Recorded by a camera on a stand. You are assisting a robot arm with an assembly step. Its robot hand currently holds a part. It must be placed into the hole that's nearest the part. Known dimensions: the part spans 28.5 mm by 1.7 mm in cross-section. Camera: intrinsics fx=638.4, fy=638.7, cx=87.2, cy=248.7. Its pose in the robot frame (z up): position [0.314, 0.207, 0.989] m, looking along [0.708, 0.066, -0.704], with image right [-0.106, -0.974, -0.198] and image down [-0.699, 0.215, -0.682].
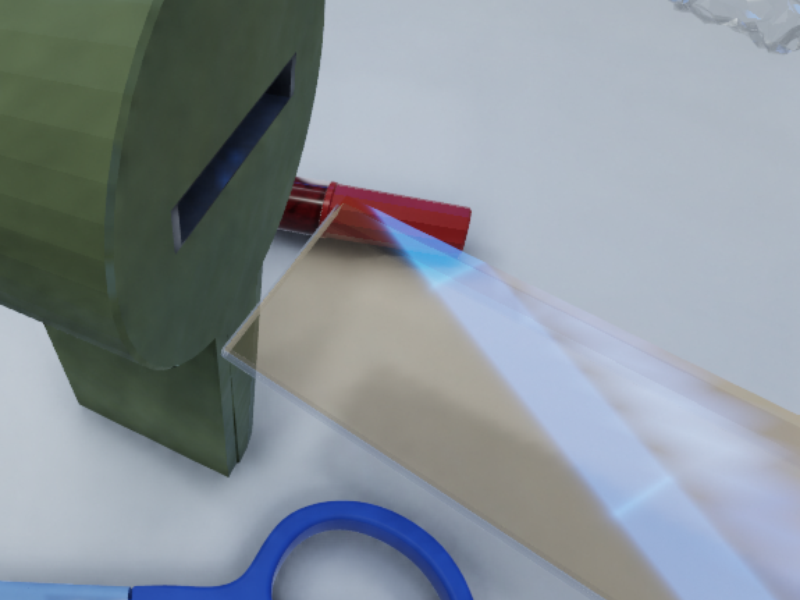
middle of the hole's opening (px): (241, 143)
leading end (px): (286, 269)
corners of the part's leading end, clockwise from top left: (344, 194), (341, 202), (220, 355), (221, 348)
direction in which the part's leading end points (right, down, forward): [-0.76, -0.49, 0.43]
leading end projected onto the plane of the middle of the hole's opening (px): (215, 247)

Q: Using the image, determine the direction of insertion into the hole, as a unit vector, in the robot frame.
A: [0.63, 0.77, 0.00]

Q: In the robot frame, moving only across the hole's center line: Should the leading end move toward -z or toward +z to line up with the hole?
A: +z

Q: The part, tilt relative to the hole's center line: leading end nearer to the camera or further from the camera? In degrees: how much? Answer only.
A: nearer, 2 degrees

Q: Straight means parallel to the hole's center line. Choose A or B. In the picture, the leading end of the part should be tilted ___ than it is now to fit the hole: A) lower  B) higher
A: A

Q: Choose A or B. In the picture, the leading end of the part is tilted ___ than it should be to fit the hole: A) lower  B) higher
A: B

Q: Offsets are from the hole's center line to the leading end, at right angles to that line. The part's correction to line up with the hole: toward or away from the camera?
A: Toward

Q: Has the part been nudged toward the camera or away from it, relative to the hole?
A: Away from it

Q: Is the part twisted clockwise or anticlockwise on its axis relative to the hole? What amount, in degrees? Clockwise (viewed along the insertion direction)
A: anticlockwise, 4 degrees
